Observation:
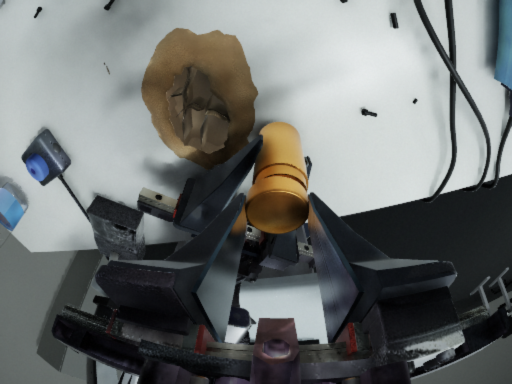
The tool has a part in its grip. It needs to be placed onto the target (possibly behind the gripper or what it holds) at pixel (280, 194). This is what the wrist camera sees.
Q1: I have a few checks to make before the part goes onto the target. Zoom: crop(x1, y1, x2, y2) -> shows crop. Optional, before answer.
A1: crop(210, 120, 330, 240)
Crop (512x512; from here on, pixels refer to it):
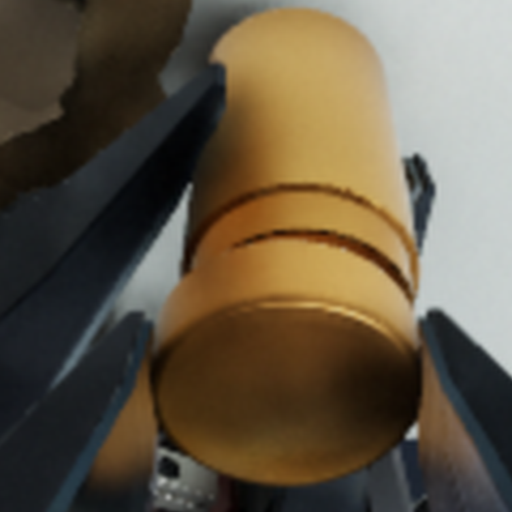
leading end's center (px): [286, 344]
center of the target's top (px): [301, 318]
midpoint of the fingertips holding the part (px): [286, 341]
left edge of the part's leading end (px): [155, 346]
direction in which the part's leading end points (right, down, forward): [0.06, -0.65, 0.75]
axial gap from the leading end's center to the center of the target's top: 6 mm
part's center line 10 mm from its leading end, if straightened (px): [286, 402]
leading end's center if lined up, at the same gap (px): [301, 352]
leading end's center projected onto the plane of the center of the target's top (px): [286, 310]
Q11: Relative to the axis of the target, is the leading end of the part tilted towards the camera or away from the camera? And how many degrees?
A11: 2° away
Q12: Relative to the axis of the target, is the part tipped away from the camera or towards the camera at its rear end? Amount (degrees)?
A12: 2° towards
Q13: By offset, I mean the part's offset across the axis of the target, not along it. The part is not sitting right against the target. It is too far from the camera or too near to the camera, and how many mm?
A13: Too near to the camera, by 2 mm.
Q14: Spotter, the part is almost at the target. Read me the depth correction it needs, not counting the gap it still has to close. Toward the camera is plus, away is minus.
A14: -2 mm
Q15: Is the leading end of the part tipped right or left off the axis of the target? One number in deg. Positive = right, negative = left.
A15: 0
